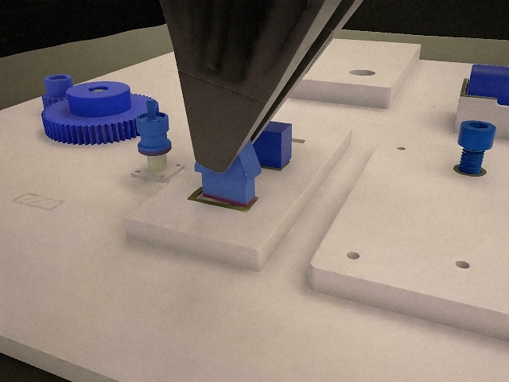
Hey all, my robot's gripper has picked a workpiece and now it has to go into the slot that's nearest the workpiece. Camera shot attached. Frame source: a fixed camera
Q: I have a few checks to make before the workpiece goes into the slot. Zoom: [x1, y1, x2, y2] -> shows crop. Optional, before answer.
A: [180, 120, 300, 240]
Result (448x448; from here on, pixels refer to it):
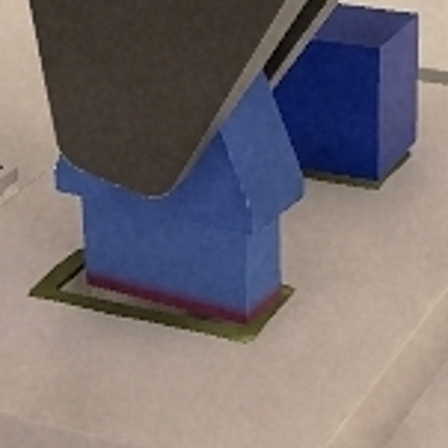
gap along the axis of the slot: 0.5 mm
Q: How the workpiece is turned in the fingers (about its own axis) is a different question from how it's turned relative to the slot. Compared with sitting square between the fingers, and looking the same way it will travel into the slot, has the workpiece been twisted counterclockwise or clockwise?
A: clockwise
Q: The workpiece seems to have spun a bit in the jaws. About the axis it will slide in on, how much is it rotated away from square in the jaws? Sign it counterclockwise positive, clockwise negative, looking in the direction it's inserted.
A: -6°
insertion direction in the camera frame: [0.01, 0.89, 0.45]
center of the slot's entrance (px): [159, 290]
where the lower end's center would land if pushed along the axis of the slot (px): [183, 295]
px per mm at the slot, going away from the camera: 4.8
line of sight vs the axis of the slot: 62°
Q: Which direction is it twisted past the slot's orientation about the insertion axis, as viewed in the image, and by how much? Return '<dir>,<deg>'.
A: clockwise,5
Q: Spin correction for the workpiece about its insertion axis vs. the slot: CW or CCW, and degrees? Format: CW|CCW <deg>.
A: CCW 5
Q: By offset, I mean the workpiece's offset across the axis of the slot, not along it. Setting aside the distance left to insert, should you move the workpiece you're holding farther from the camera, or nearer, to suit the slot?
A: Farther
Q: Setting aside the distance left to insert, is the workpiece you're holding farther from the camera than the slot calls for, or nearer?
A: Nearer
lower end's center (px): [183, 291]
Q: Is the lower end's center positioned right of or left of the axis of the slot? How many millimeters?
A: 2.3 mm right
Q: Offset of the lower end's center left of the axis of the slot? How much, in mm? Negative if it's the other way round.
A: -2.3
